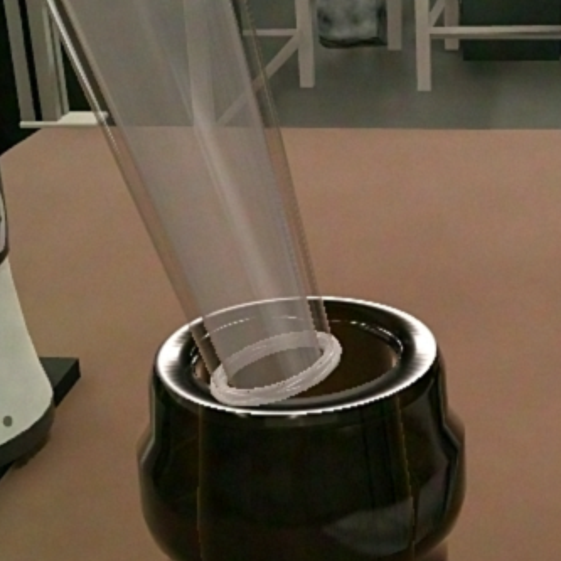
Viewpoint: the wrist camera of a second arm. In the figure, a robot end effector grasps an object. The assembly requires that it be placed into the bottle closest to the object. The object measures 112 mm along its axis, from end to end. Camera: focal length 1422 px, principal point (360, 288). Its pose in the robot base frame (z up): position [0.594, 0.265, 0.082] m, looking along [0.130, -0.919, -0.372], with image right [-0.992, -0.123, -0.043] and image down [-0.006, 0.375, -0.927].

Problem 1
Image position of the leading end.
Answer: (278, 375)

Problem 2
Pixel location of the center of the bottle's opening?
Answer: (296, 351)

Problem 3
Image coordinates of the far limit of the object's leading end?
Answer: (277, 348)

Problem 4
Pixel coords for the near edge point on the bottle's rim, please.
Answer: (300, 396)

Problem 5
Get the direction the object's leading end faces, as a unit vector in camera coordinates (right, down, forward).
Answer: [0.28, 0.89, 0.35]

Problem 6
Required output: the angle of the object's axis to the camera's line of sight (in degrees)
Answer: 67

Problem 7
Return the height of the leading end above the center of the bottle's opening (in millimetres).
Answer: 2.7

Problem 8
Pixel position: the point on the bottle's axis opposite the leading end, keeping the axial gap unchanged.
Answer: (294, 325)

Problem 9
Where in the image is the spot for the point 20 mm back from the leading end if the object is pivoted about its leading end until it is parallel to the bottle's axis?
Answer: (262, 162)

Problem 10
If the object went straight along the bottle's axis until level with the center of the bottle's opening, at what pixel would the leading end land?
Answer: (280, 402)

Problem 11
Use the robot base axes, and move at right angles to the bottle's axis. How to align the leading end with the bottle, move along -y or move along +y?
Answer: -y

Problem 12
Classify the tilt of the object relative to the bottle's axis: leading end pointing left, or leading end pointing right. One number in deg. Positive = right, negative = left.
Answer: 14

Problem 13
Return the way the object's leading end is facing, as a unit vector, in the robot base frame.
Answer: [-0.24, -0.03, -0.97]

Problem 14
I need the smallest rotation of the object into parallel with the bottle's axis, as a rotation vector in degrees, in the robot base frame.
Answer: [1, -14, 0]

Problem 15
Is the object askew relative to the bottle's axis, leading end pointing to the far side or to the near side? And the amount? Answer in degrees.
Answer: 1 deg to the near side

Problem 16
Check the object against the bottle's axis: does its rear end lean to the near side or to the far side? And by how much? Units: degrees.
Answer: 1 deg to the far side

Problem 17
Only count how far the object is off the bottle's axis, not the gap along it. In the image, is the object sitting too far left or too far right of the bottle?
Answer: Left

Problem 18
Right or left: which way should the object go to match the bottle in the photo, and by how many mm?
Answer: Right, 1.9 mm

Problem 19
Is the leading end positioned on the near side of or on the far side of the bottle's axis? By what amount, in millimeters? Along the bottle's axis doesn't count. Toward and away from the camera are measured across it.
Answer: 11.0 mm to the near side

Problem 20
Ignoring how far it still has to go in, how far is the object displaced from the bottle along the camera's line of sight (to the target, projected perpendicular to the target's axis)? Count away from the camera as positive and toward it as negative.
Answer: -11.0 mm

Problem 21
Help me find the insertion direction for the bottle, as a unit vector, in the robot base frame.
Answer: [0.00, 0.00, -1.00]

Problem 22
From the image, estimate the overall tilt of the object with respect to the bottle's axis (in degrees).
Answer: 14
